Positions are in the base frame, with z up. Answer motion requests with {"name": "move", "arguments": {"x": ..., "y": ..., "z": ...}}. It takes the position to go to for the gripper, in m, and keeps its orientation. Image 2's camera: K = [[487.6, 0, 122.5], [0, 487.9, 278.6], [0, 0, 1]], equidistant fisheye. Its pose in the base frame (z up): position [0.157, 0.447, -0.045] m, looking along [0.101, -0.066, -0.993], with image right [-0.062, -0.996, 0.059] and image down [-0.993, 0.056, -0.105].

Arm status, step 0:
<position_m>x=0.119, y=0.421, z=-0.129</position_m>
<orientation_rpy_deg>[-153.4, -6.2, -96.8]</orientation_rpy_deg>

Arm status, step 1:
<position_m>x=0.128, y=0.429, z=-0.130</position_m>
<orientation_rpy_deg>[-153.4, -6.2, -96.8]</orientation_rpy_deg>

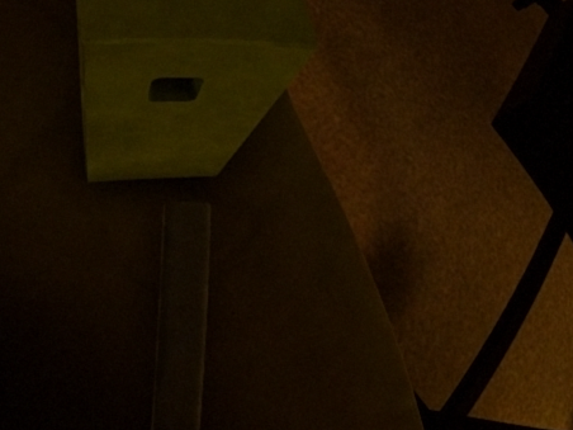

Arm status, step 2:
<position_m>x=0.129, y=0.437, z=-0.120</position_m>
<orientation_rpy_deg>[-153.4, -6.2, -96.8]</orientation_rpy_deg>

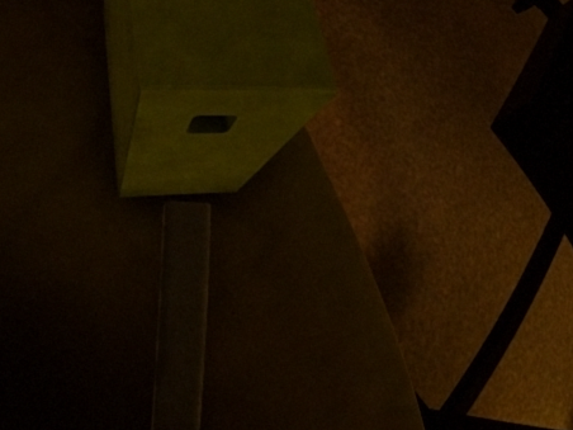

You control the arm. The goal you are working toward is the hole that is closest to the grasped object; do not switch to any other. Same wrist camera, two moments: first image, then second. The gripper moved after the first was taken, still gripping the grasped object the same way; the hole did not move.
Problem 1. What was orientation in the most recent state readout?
[-153.4, -6.2, -96.8]
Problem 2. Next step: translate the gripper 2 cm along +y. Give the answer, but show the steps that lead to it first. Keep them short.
Now at x=0.129, y=0.437, z=-0.120
Move by x=0.000, y=0.020, z=0.000
x: 0.129 + 0.000 = 0.129
y: 0.437 + 0.020 = 0.457
z: -0.120 + 0.000 = -0.120
Answer: {"name": "move", "arguments": {"x": 0.129, "y": 0.457, "z": -0.120}}
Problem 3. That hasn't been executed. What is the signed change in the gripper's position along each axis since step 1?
x=0.001, y=0.008, z=0.010
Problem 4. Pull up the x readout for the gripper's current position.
0.129
